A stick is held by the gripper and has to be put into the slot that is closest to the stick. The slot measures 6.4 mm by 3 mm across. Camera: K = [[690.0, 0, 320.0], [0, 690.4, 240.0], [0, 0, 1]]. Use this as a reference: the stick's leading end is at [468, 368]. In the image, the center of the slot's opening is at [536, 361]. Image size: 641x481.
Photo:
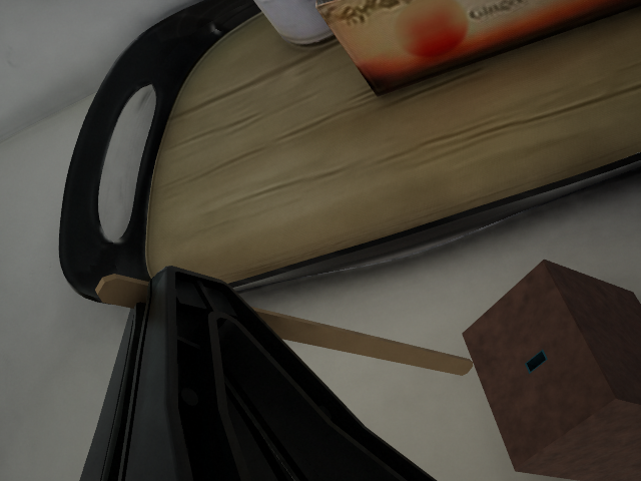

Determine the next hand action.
Swing the stick's rear end 16° to the far side, pivoting on its leading end. Roll it 18° clockwise, as seen from its rear end. Move the stick 6.2 mm toward the top of the picture and 3.9 mm to the far side. Then push it straight in.
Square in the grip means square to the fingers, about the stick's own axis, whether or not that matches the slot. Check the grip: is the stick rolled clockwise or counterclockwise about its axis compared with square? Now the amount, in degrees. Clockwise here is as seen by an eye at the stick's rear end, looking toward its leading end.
12° counterclockwise
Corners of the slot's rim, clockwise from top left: [526, 363], [541, 351], [545, 359], [530, 371]
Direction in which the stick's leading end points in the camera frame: [0.67, 0.24, 0.70]
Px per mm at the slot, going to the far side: 2.7
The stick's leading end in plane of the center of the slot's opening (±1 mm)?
No
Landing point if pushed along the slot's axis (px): [541, 385]
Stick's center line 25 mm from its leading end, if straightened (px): [394, 350]
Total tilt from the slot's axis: 16°
